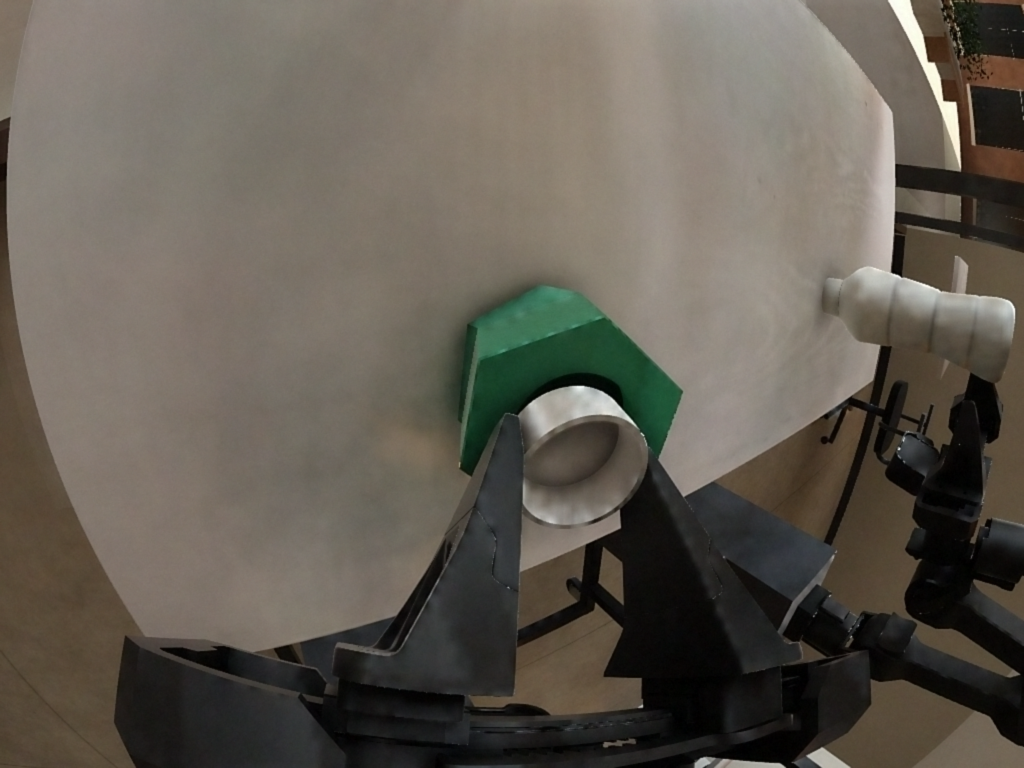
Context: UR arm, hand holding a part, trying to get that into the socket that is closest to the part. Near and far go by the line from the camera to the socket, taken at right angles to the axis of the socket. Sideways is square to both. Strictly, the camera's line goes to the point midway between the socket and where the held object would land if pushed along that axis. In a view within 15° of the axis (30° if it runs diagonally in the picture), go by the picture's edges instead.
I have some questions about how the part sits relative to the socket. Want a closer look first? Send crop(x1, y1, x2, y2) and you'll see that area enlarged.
crop(400, 260, 700, 560)
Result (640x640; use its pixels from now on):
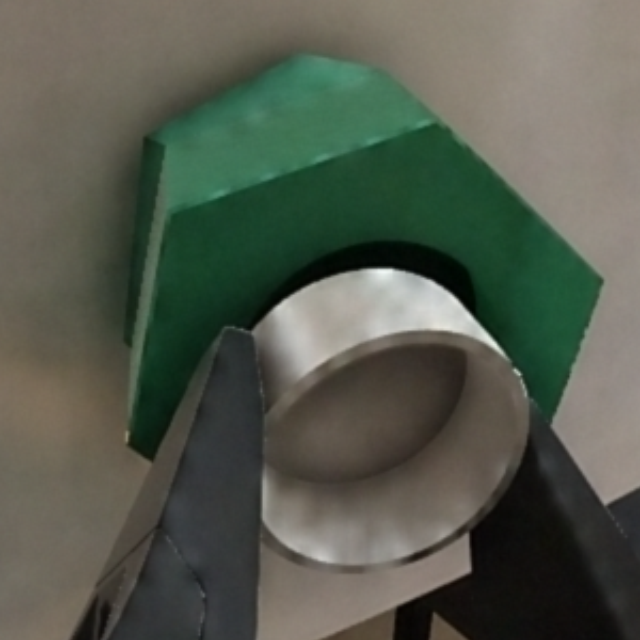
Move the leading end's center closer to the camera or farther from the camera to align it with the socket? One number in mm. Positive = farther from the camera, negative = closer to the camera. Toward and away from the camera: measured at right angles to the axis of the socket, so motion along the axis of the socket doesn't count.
1.3
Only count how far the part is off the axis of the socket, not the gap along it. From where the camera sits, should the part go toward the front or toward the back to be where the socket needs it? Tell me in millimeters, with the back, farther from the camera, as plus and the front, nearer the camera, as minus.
+1.3 mm
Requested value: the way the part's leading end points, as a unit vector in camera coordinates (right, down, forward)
[-0.16, -0.43, 0.89]
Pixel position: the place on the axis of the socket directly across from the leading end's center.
(375, 380)
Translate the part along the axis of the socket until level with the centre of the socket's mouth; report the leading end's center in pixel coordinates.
(346, 368)
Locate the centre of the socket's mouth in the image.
(369, 367)
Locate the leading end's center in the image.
(350, 381)
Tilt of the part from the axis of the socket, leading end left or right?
Left
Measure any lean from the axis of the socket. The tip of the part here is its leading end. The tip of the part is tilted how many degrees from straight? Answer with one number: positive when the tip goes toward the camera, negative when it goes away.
+4°
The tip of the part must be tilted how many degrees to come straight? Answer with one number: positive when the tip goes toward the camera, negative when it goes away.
-4°
